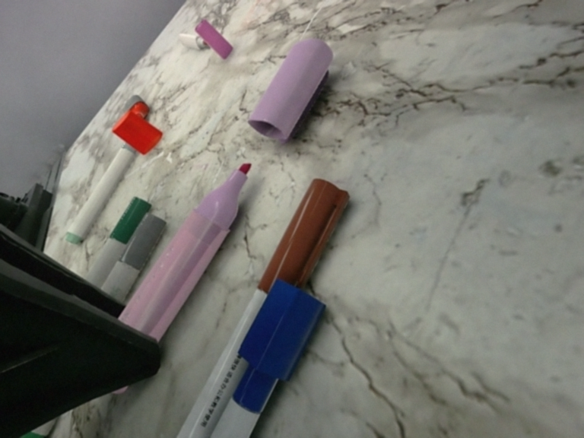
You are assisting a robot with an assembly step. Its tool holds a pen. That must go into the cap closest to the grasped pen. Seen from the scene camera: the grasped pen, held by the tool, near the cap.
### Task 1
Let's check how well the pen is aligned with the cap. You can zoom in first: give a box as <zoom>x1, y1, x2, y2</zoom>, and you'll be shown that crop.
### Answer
<zoom>180, 100, 320, 240</zoom>
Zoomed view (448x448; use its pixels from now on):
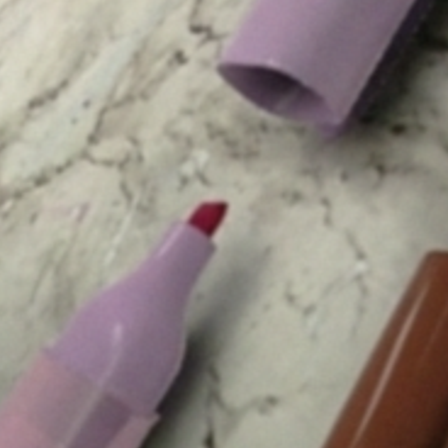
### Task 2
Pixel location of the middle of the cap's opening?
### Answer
[277, 94]
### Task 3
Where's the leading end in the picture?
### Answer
[220, 200]
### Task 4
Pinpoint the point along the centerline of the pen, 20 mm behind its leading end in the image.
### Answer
[141, 318]
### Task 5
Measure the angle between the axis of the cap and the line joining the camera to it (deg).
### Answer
74°
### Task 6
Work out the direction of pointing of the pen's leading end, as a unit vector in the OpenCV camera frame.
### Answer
[0.53, -0.84, 0.14]
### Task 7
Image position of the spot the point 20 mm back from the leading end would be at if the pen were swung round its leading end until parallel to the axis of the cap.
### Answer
[148, 322]
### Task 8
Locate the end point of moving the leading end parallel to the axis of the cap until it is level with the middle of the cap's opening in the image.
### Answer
[276, 104]
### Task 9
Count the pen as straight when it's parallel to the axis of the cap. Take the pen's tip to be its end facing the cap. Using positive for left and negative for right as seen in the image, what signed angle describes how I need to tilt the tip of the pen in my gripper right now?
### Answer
3°
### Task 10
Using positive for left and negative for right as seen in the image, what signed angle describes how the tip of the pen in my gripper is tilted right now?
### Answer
-3°
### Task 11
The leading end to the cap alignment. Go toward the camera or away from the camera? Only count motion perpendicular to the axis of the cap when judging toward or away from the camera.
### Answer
toward
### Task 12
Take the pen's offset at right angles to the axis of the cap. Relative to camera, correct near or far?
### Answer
Near
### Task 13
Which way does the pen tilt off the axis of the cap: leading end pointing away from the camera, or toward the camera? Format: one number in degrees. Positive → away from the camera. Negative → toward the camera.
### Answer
1
